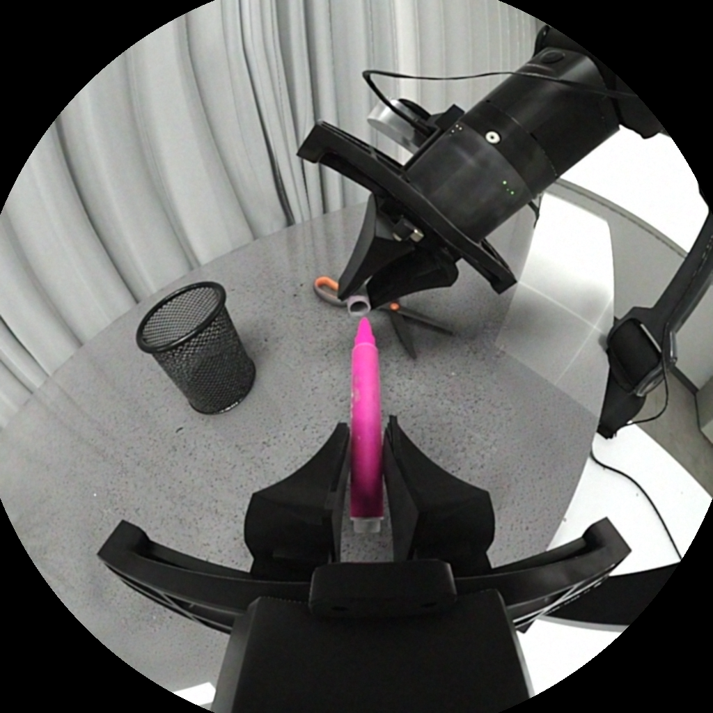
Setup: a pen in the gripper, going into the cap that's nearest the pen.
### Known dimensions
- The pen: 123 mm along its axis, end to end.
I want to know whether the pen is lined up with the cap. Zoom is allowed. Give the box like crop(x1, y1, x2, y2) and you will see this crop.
crop(310, 280, 410, 380)
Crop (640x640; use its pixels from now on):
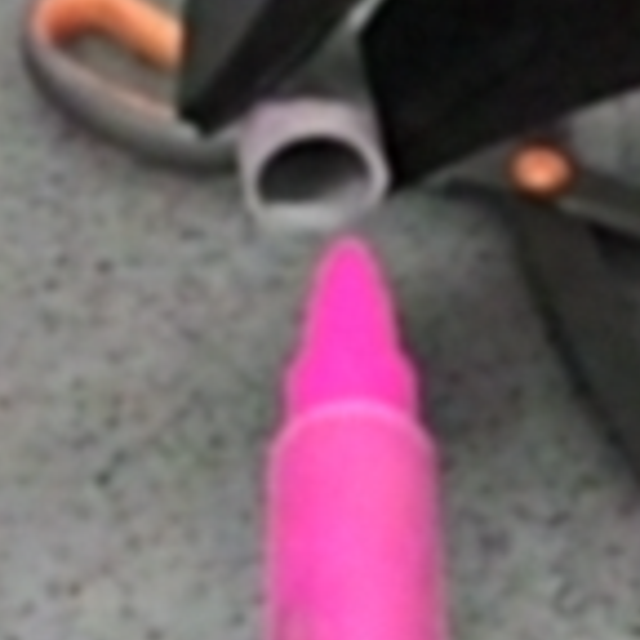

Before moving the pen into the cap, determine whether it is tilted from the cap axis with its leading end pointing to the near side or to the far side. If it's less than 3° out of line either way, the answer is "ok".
near side

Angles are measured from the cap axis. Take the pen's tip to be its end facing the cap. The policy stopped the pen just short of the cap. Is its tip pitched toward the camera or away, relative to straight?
Its tip is pitched toward the camera.

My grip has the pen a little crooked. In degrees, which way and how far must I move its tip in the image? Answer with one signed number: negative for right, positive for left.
7.4°

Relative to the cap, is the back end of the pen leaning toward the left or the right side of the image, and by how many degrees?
Toward the left side, 7.4 degrees

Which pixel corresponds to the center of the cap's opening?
[314, 181]

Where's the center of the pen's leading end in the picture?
[348, 246]

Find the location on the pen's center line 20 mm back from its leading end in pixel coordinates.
[351, 406]

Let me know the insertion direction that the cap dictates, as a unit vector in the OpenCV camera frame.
[-0.11, -0.77, 0.63]

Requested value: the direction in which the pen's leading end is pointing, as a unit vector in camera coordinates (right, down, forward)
[0.00, -0.83, 0.56]

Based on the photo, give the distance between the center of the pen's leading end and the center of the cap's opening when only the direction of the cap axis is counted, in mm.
10

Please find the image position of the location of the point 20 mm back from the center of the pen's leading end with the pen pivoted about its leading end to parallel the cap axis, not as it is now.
[377, 391]

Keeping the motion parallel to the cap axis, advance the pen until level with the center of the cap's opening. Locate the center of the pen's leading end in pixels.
[335, 180]
